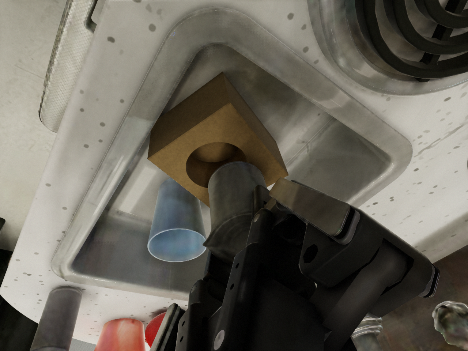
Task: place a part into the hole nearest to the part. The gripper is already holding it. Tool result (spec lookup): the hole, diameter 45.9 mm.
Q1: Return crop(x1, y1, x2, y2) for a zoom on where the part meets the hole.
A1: crop(120, 90, 330, 300)
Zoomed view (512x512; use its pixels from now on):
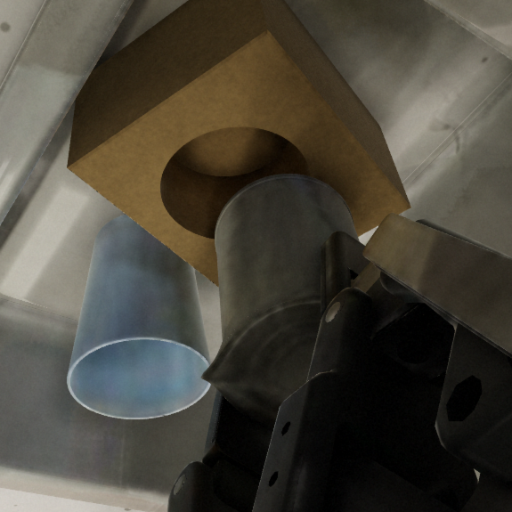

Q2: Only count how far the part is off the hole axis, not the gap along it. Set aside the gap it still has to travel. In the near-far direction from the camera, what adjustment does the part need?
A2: Move it nearer the camera.

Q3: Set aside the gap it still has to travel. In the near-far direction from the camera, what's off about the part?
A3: It's too far from the camera.

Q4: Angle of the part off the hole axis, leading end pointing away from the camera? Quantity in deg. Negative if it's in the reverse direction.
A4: +14

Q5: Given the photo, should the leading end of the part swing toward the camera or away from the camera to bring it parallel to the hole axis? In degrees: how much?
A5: Toward, 14°
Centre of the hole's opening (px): (236, 187)
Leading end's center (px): (284, 235)
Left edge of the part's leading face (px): (215, 246)
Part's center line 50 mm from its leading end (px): (305, 340)
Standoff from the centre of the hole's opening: 9.1 mm
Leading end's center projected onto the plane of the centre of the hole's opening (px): (280, 215)
